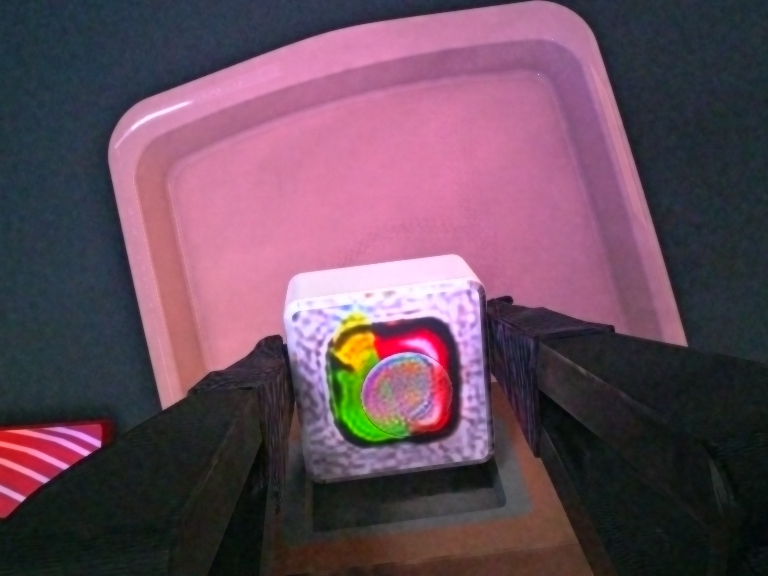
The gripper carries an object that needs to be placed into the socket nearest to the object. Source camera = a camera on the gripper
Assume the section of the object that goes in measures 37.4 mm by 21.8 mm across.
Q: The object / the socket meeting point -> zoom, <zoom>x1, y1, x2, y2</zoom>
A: <zoom>140, 126, 590, 576</zoom>
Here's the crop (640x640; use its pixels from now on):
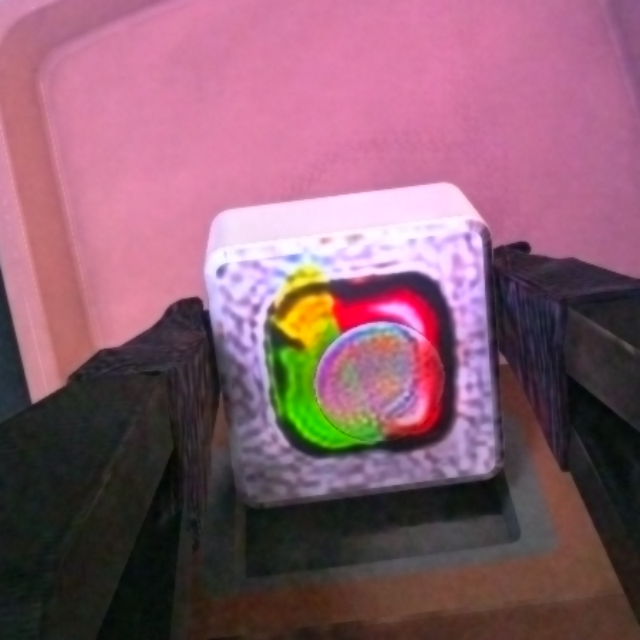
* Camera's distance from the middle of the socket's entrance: 16.4 cm
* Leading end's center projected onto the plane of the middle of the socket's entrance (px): (369, 480)
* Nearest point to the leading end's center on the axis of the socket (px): (369, 480)
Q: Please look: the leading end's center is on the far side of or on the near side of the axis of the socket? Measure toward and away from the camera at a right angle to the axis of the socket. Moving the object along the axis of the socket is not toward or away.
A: Far side
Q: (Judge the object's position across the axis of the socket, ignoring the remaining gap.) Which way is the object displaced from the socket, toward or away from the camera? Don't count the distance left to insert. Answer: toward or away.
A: away
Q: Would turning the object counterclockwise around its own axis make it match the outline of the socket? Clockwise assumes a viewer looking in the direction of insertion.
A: No
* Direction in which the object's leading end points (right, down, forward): [0.10, 0.96, 0.26]
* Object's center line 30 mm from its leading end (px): (347, 268)
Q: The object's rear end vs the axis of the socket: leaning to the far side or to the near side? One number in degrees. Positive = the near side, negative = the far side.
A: -16
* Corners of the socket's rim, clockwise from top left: (236, 457), (491, 426), (524, 543), (234, 579)
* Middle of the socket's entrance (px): (371, 497)
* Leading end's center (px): (367, 463)
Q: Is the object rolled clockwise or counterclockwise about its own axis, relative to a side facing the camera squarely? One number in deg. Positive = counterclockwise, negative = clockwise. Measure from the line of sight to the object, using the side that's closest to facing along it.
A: 3
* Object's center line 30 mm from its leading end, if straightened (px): (348, 294)
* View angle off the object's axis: 63°
